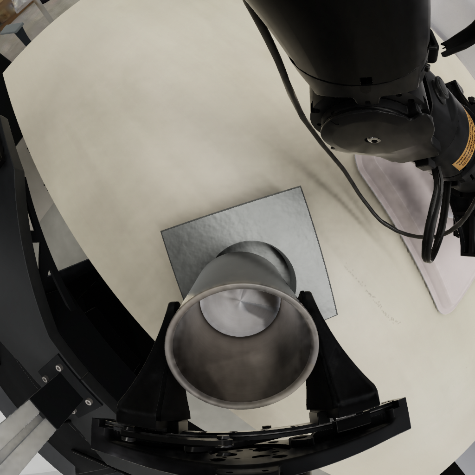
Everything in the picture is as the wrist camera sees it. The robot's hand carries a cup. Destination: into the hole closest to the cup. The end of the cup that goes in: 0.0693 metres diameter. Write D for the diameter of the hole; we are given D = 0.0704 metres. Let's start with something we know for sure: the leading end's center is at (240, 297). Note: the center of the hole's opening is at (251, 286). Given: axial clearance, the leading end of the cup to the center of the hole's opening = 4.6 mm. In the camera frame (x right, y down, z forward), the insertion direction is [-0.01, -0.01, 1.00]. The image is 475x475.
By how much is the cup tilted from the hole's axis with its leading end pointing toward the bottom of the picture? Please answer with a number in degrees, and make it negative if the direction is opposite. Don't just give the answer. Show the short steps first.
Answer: Leading end at (240, 297)
50 mm back along its center line: (241, 327)
If it were straight, that would be at (241, 320)
The difference has a component of 7.6 px toward the bottom of the picture
At about 1.67 px/mm, that's 7.6 / 1.67 = 4.6 mm
Its back end leans asin(4.6 / 50) = 5° that way, so its leading end points toward the top of the picture
Answer: -5
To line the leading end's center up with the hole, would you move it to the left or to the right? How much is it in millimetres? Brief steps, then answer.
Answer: Leading end at (240, 297), hole at (251, 286)
Gap along the axis ≈ 4.6 mm
Pushed straight in, it lands at (240, 295)
Its miss has a component of 11.4 px to the left
Scale that way ≈ 1.31 px/mm
Offset = 11.4 / 1.31 = 8.7 mm
Answer: right, 8.7 mm
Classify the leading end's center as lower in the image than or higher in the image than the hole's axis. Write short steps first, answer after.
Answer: Leading end at (240, 297), hole at (251, 286)
Gap along the axis ≈ 4.6 mm
Pushed straight in, it lands at (240, 295)
Its miss has a component of 8.9 px toward the bottom of the picture
Scale that way ≈ 1.26 px/mm
Offset = 8.9 / 1.26 = 7.1 mm
Answer: lower
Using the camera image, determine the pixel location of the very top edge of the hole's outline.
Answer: (251, 240)
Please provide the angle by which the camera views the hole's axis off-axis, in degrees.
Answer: 13°
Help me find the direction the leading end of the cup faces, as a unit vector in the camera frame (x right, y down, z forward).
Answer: [0.00, -0.10, 1.00]
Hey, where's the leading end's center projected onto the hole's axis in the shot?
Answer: (251, 288)
